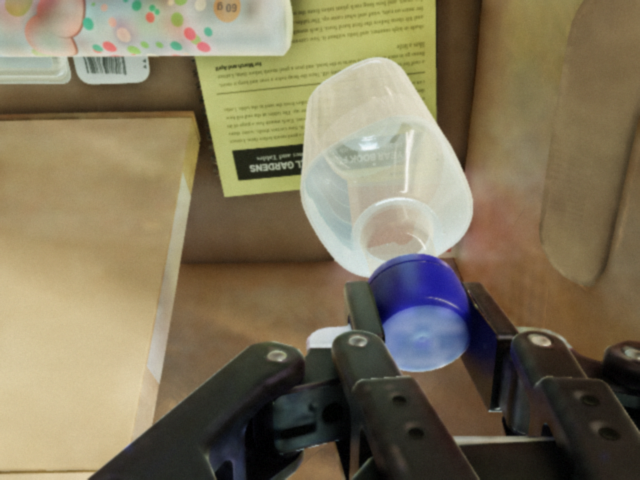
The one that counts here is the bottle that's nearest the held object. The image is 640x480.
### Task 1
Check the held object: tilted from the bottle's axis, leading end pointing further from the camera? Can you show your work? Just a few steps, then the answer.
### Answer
Leading end at (411, 288)
20 mm back along its center line: (421, 335)
If it were straight, that would be at (421, 329)
The difference has a component of 6.1 px further from the camera
At about 2.83 px/mm, that's 6.1 / 2.83 = 2.2 mm
Its back end leans asin(2.2 / 20) = 6° that way, so its leading end points nearer to the camera
So: no
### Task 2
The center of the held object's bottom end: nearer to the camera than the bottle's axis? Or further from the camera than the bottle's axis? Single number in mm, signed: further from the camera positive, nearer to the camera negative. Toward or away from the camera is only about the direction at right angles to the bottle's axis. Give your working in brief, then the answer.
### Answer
Leading end at (411, 288), bottle at (403, 266)
Gap along the axis ≈ 13.4 mm
Pushed straight on, it lands at (405, 266)
Its miss has a component of 0.2 px nearer to the camera
Scale that way ≈ 2.55 px/mm
Offset = 0.2 / 2.55 = 0.1 mm
So: -0.1
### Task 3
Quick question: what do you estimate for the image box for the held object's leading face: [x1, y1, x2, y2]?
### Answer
[365, 251, 457, 322]
